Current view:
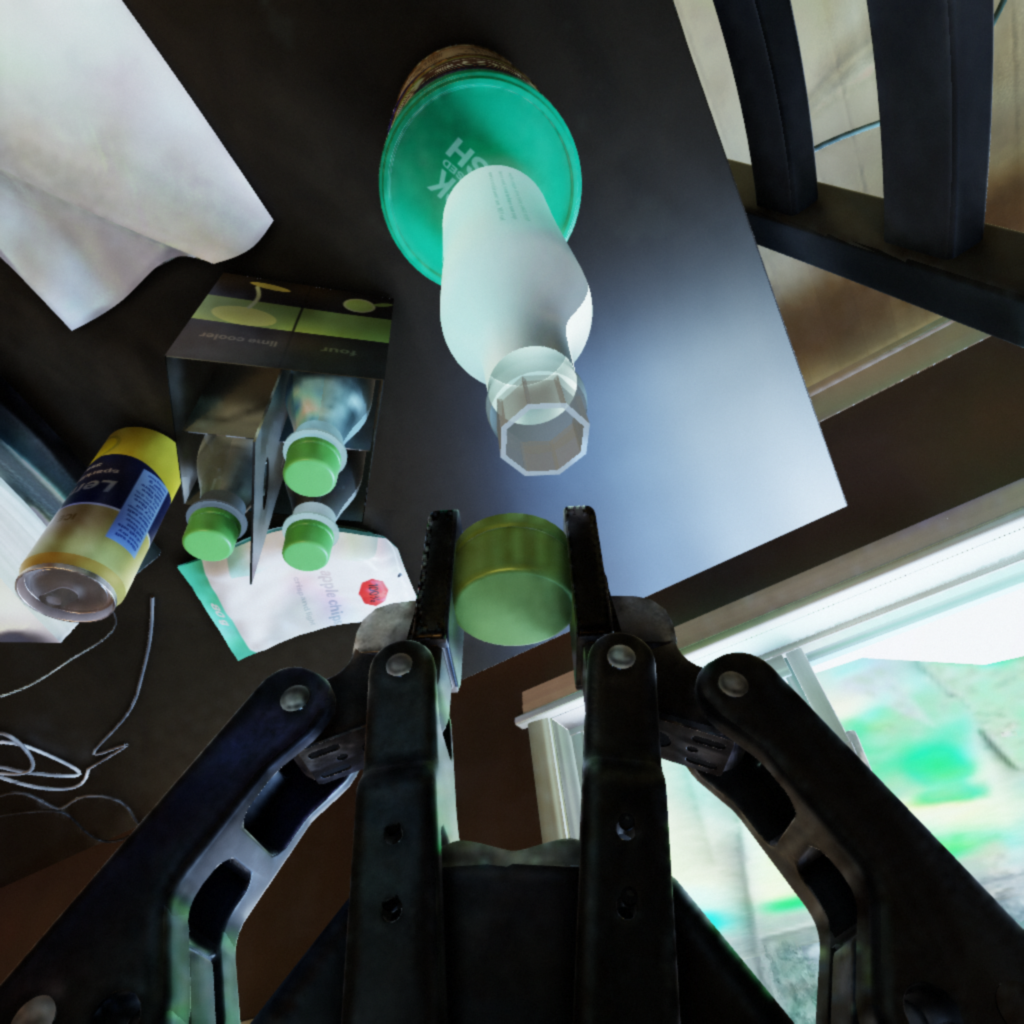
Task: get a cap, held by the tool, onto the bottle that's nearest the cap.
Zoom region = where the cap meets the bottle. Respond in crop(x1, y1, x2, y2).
crop(350, 320, 700, 670)
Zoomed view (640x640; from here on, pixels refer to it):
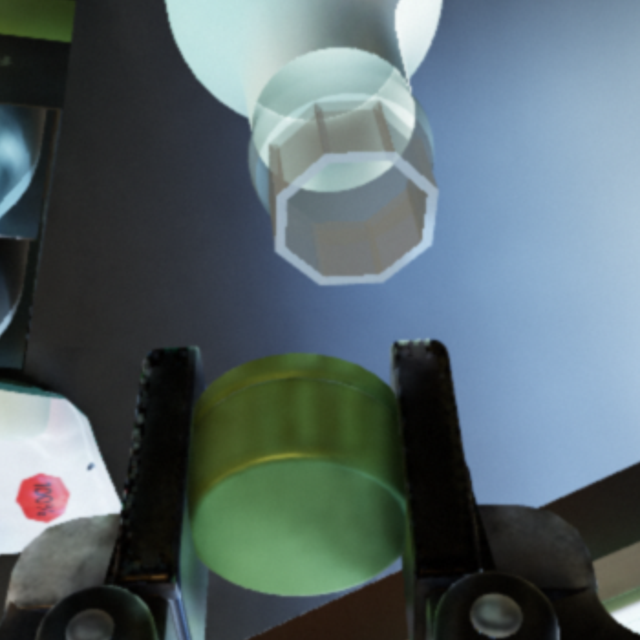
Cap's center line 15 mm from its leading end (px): [299, 525]
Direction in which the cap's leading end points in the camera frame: [-0.01, -0.68, 0.73]
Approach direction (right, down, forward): [-0.09, -0.68, 0.73]
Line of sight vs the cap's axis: 47.1°
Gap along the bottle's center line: 19.3 mm
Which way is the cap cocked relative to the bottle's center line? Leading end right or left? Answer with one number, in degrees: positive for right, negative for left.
4.6
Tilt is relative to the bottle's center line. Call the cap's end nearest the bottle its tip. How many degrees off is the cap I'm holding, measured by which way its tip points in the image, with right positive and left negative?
4.6°
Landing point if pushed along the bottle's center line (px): [285, 330]
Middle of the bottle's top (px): [355, 221]
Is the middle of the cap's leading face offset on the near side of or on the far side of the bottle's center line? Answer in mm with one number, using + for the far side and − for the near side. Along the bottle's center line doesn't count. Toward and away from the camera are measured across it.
16.5
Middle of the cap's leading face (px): [298, 431]
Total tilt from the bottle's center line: 4.6°
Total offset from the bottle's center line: 20.3 mm
